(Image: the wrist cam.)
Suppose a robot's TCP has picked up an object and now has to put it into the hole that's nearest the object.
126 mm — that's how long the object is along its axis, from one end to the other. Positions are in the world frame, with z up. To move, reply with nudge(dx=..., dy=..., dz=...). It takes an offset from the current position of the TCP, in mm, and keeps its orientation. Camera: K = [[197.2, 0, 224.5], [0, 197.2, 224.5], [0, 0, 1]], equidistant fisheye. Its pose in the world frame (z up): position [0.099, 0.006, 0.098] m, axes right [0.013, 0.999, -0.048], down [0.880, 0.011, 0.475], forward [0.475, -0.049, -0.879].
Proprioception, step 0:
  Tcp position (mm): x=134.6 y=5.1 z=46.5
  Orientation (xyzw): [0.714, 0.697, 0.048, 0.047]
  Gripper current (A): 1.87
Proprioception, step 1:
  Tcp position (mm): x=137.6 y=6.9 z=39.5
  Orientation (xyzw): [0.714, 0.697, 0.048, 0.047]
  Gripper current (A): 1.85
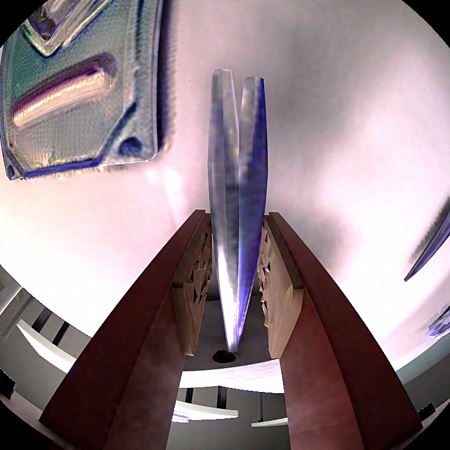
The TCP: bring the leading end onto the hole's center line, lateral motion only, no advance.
nudge(dx=0.0, dy=-4.9, dz=4.1)
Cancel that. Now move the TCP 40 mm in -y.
nudge(dx=0.0, dy=-40.0, dz=0.0)
